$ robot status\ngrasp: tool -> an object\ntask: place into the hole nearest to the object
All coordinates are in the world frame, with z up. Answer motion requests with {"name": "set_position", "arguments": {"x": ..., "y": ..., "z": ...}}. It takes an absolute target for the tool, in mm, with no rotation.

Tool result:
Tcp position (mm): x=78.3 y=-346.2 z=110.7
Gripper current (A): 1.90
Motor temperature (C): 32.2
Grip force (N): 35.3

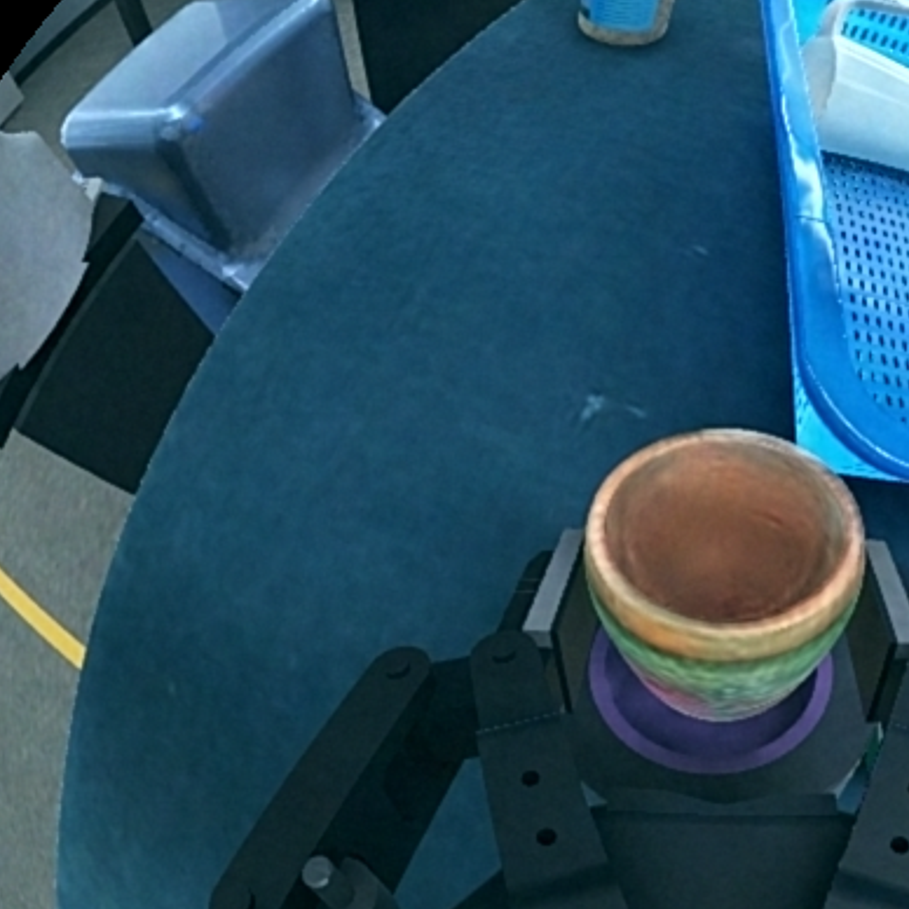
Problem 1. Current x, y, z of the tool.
x=78.3 y=-346.2 z=110.7
